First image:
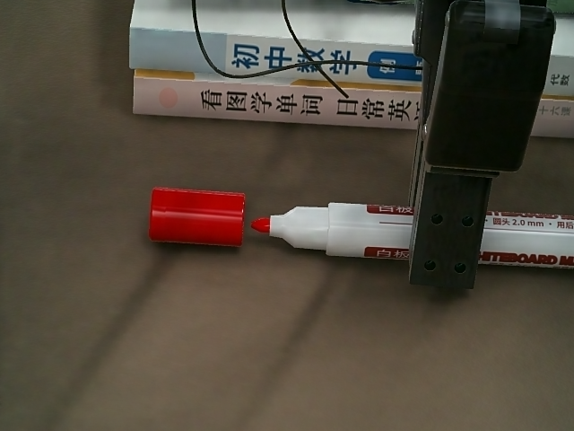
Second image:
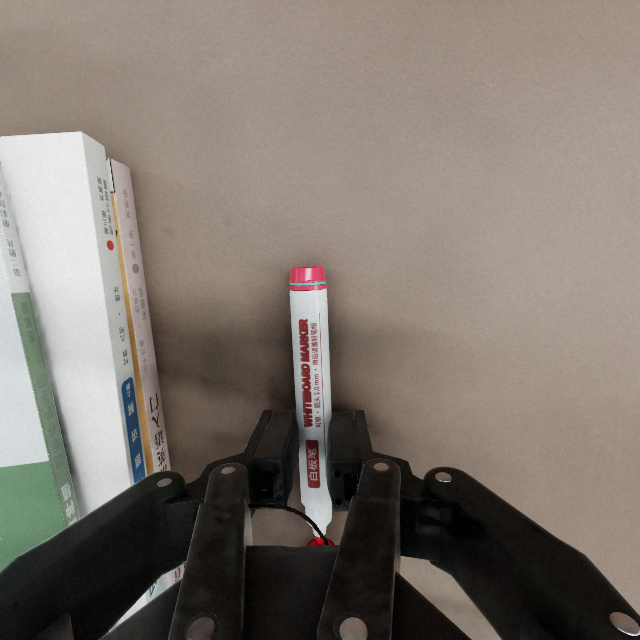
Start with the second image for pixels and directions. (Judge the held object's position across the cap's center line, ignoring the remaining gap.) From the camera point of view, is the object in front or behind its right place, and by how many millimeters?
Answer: Behind, 2 mm

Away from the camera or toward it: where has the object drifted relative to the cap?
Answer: Away from it
